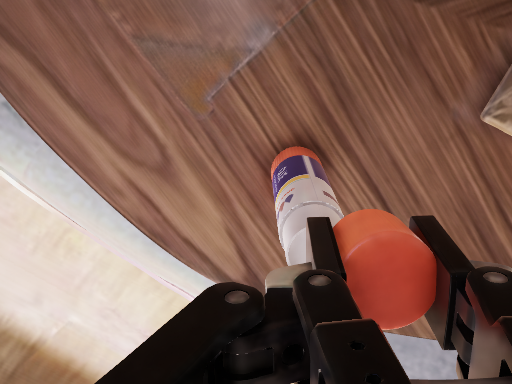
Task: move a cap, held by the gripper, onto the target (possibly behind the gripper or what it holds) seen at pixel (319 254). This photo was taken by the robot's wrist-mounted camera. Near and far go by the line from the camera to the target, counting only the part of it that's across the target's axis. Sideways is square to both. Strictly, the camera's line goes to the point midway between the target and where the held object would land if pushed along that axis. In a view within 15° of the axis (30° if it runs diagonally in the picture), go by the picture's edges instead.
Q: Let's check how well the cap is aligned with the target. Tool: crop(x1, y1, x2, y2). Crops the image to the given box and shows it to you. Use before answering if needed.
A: crop(210, 40, 510, 340)
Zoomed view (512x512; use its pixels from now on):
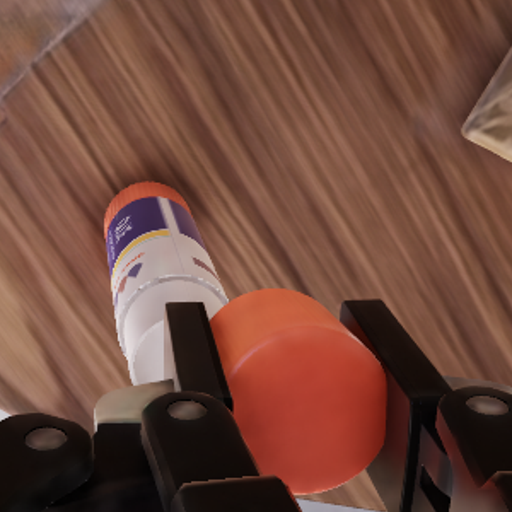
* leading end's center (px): (270, 362)
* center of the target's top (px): (186, 366)
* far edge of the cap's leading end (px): (294, 430)
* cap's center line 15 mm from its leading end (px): (290, 390)
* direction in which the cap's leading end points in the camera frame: [-0.01, -0.19, 0.98]
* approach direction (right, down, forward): [-0.02, -0.34, 0.94]
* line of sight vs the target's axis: 27°
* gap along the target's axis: 0.0298 m
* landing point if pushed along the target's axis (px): (240, 297)

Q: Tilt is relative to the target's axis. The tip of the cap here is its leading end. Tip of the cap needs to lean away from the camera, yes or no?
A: No

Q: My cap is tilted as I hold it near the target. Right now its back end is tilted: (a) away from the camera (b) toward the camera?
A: b

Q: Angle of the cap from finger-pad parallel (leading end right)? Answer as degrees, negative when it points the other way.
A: -1

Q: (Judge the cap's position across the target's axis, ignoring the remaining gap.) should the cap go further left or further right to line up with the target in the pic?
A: further left

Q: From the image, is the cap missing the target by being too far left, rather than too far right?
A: No

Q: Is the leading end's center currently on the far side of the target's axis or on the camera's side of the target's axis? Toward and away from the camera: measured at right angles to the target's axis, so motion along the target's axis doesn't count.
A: camera's side

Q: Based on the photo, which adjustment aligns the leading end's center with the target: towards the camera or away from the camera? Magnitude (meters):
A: away, 0.0108 m
